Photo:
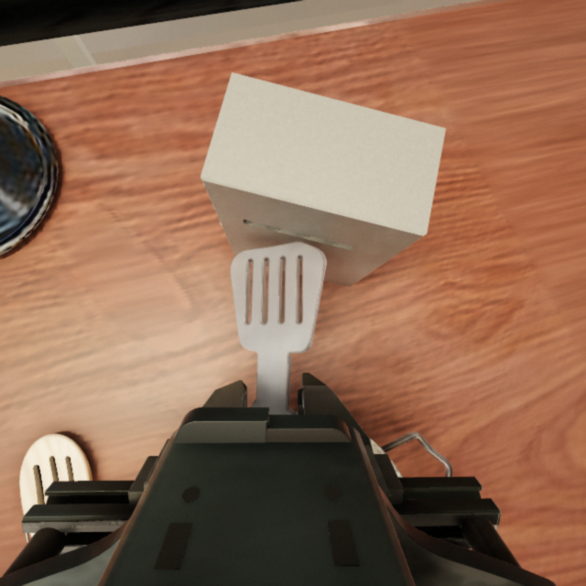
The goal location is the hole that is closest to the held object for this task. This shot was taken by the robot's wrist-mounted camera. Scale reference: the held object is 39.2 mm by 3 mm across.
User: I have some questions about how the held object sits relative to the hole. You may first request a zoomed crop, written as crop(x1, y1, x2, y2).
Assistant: crop(130, 160, 440, 470)
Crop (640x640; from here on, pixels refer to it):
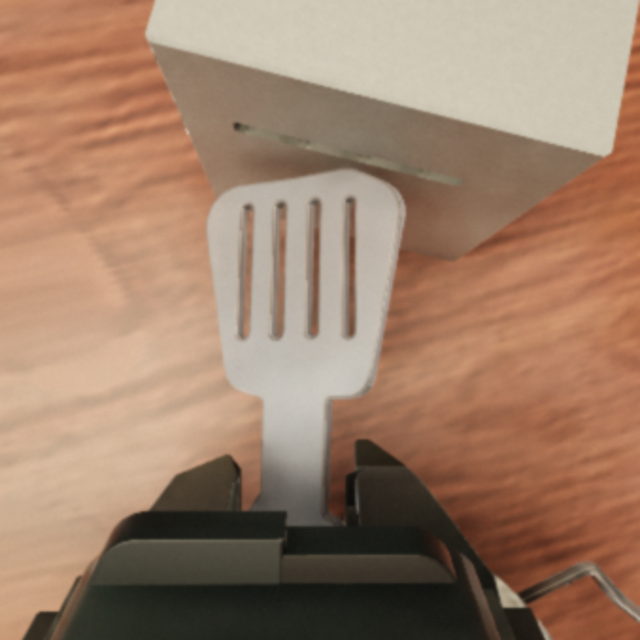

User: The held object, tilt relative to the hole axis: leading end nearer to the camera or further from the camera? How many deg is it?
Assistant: 0 degrees

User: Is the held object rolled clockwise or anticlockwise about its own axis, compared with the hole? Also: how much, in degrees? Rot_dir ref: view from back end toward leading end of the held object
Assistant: Anticlockwise, 26 degrees

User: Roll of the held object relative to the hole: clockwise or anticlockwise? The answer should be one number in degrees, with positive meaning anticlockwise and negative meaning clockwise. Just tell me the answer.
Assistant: 26

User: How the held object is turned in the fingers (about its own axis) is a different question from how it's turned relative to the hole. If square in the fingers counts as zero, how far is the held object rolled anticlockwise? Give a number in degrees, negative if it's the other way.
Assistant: 25

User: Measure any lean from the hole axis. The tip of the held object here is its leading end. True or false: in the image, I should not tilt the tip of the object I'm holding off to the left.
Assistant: True

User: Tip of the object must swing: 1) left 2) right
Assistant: 2

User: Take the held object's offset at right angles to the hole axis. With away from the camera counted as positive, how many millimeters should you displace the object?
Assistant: -8.6 mm

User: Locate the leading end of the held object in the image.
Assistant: (301, 173)

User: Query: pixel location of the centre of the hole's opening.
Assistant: (348, 155)

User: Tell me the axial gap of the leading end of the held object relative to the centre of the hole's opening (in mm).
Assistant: 2.8 mm

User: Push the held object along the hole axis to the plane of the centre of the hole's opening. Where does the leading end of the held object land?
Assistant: (304, 159)

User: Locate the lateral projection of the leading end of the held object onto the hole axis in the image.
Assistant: (344, 170)

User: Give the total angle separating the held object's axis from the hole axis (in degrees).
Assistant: 12 degrees
